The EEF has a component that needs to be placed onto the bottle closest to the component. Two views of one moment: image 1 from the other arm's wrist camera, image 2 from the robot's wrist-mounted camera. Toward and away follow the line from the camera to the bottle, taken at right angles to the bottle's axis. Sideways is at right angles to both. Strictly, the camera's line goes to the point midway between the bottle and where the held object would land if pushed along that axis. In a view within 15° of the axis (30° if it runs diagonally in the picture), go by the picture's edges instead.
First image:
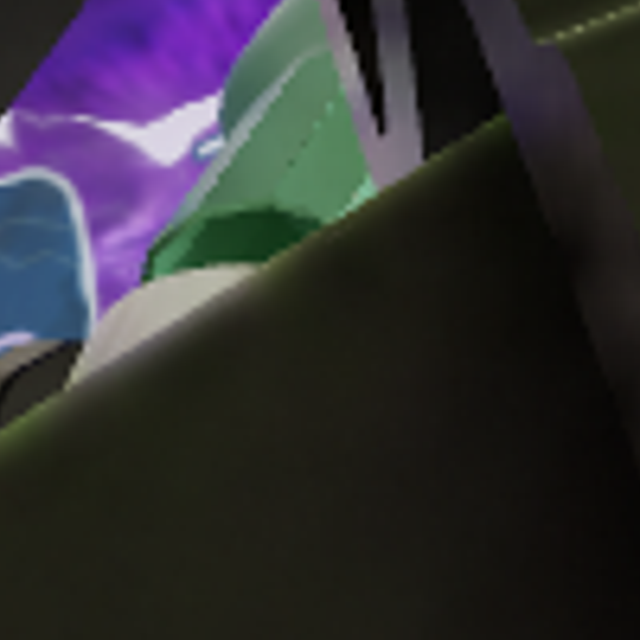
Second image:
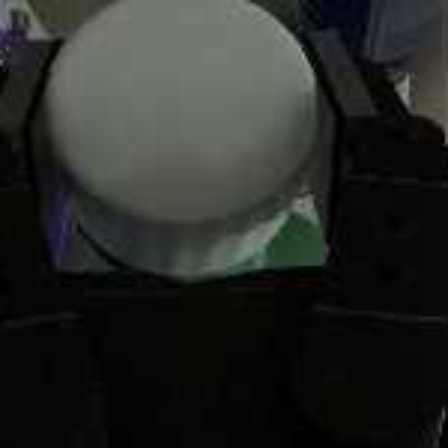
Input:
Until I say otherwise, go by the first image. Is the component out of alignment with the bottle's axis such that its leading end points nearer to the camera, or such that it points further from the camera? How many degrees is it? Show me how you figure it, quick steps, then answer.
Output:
Leading end at (266, 367)
10 mm back along its center line: (233, 444)
If it were straight, that would be at (225, 431)
The difference has a component of 10.2 px further from the camera
At about 6.56 px/mm, that's 10.2 / 6.56 = 1.6 mm
Its rear end leans asin(1.6 / 10) = 9° that way, so its leading end points nearer to the camera
Final answer: Nearer, 9°
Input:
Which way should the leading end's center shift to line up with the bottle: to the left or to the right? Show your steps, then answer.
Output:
Leading end at (266, 367), bottle at (274, 319)
Gap along the axis ≈ 7.9 mm
Pushed straight on, it lands at (296, 319)
Its miss has a component of 19.1 px to the right
Scale that way ≈ 7.68 px/mm
Offset = 19.1 / 7.68 = 2.5 mm
Final answer: Left
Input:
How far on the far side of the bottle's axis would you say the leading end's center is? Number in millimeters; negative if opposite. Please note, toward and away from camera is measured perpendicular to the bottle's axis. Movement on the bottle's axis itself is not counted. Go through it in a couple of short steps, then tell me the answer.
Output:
The first image: leading end at (266, 367), bottle at (274, 319)
The second image: leading end at (182, 168), bottle at (168, 190)
Let g be the gap along the axis, d the offset away from the first image's camera, and s the offset to the right in the first image
s ≈ 2.5 mm
In the first image it looks 4.7 mm out along the axis: 0.75 g + 0.67 d = 4.7
In the second image it looks 3.8 mm out along the axis: 0.51 g - 0.66 d - 0.55 s = 3.8
Solving: g = 7.9 mm, d = -1.8 mm
Final answer: -1.8
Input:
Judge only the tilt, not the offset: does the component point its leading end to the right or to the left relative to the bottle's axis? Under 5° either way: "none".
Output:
Left
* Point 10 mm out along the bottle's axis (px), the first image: (234, 380)
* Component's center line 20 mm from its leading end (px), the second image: (182, 128)
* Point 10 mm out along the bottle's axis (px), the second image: (164, 163)
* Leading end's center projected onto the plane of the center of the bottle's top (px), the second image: (184, 189)
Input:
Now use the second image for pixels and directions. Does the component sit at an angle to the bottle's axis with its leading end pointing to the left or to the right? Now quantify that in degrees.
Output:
Left, 2°
